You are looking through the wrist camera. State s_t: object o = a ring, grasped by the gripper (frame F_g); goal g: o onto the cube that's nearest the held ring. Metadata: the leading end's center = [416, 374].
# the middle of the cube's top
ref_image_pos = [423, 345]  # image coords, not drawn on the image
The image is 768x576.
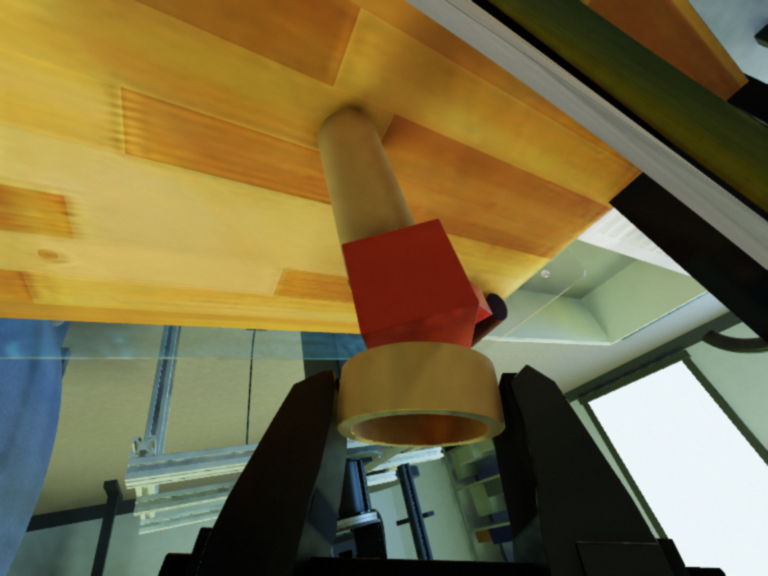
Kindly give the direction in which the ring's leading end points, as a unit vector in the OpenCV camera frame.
[0.01, -0.82, 0.58]

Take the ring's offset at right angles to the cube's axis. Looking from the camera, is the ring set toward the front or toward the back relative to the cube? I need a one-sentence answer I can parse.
It is set toward the back.

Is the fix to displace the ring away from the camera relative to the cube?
No

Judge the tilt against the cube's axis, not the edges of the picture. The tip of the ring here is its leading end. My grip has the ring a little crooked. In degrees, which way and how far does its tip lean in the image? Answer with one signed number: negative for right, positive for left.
-14°

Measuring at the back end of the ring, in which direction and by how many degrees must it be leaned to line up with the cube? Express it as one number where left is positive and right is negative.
-14°

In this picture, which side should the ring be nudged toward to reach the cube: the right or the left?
It should be nudged toward the right.

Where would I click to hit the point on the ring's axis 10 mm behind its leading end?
[418, 412]

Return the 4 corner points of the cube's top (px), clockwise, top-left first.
[360, 335], [481, 301], [470, 352], [378, 378]

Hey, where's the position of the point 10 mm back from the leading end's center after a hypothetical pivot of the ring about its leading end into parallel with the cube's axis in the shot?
[427, 410]
